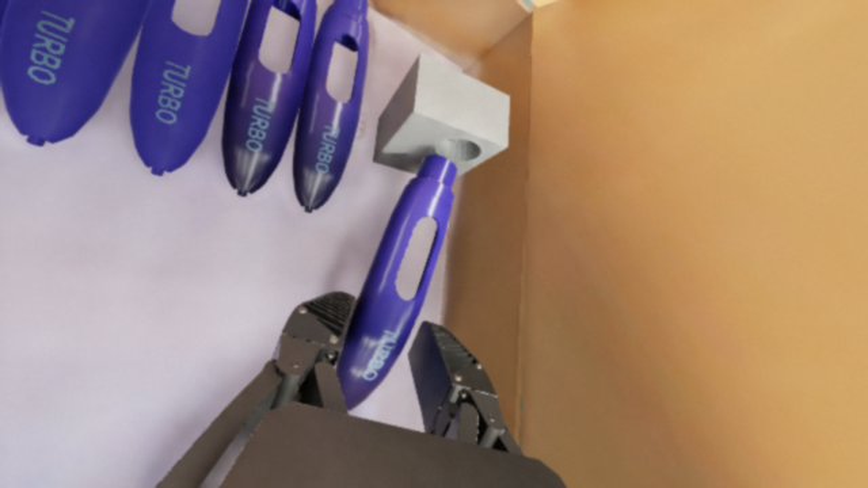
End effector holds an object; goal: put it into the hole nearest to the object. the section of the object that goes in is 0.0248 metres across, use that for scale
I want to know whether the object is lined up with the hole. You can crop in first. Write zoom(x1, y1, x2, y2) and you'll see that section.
zoom(320, 120, 540, 340)
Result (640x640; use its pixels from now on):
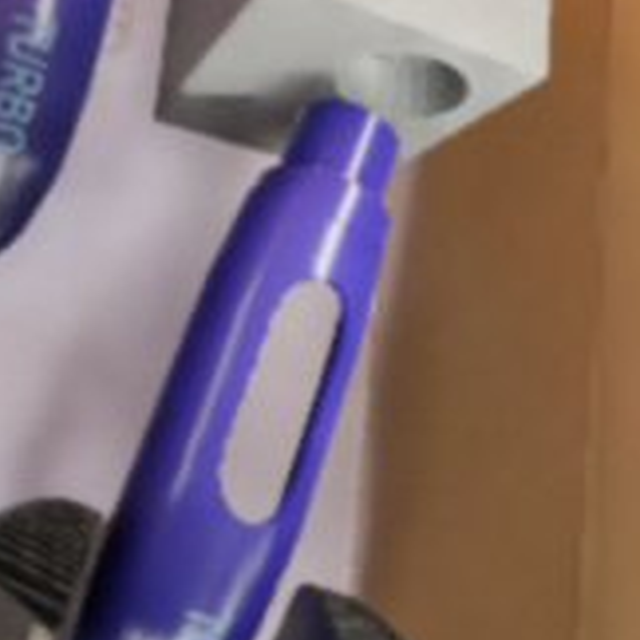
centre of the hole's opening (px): (402, 88)
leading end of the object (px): (350, 128)
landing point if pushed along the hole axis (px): (354, 85)

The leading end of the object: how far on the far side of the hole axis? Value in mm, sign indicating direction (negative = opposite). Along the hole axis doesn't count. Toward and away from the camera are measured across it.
0.2
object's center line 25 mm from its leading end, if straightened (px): (341, 231)
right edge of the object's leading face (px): (401, 143)

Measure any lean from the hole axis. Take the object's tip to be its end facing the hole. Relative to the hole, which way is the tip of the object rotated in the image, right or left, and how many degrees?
Right, 14 degrees

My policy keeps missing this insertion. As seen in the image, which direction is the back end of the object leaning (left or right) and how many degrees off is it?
Left, 14 degrees
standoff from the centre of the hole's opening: 10.8 mm
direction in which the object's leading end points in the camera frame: [0.32, -0.92, 0.25]

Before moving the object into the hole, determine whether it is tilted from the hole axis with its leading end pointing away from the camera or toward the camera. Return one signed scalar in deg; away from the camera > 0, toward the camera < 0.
4

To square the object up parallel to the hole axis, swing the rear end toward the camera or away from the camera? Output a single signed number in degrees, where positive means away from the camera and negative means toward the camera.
4
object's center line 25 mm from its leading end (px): (315, 223)
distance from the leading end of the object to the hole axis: 11.2 mm
